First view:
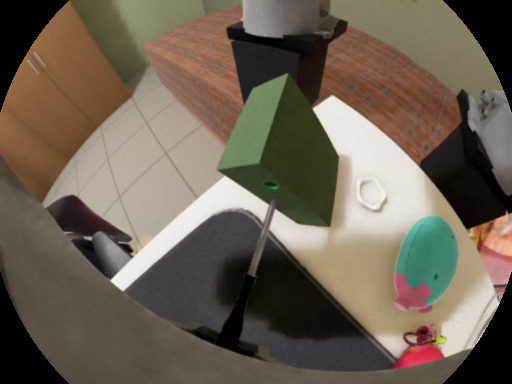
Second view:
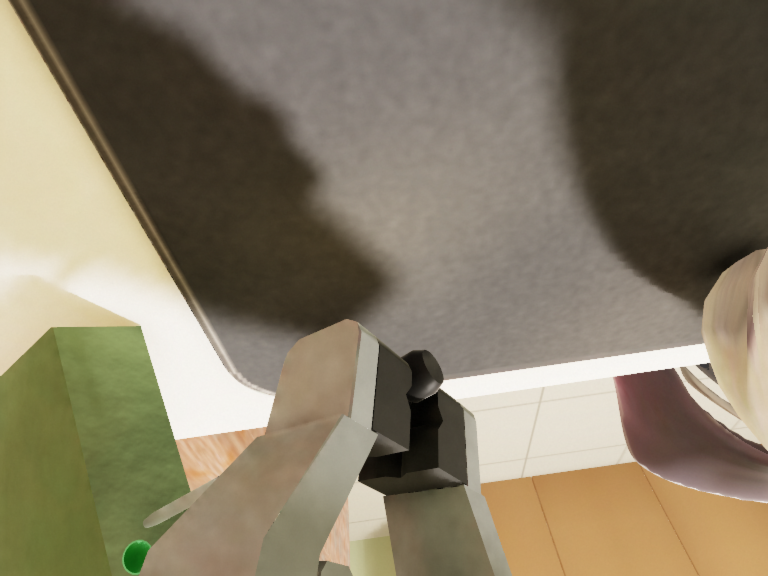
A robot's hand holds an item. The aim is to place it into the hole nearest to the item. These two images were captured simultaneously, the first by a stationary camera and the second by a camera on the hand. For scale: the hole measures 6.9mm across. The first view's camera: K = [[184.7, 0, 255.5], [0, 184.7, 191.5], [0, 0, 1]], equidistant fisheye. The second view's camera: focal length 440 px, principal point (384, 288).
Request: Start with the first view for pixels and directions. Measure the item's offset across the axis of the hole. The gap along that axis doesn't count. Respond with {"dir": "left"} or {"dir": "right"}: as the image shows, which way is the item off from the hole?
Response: {"dir": "right"}

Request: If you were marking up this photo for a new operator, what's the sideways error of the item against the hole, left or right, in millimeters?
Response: Right, 3.1 mm

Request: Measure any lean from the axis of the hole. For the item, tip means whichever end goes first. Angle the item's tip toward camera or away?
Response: away

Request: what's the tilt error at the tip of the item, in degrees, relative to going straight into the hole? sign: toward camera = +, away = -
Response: +2°

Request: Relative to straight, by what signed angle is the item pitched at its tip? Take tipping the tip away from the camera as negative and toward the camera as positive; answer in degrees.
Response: +2°

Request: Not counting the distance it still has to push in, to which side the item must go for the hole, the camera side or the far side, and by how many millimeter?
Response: To the camera side, 5.6 mm.

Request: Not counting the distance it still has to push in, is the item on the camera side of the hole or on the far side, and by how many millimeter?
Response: On the far side, 5.6 mm.

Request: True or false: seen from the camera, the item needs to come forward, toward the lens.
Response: True
